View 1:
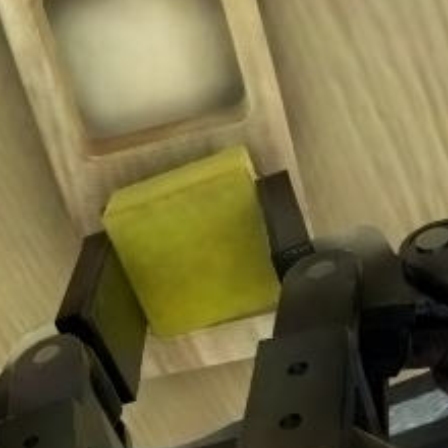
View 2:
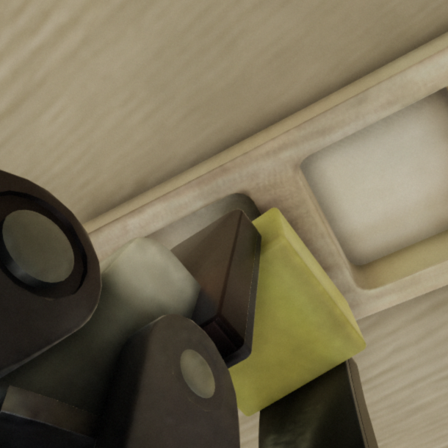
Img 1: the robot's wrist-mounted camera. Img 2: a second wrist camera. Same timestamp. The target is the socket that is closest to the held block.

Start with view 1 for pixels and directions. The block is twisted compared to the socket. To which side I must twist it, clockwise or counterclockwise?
Clockwise

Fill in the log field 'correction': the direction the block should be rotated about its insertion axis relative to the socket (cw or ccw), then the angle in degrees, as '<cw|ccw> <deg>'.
cw 7.4

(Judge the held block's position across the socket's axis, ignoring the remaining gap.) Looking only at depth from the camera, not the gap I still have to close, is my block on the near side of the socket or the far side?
It's on the near side.

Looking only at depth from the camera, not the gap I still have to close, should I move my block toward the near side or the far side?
Toward the far side.

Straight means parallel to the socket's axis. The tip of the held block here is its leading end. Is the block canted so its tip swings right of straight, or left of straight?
Right

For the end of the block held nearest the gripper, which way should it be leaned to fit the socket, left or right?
right

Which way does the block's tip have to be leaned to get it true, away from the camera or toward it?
Toward

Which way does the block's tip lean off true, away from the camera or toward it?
Away

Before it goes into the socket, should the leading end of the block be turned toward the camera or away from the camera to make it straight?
toward
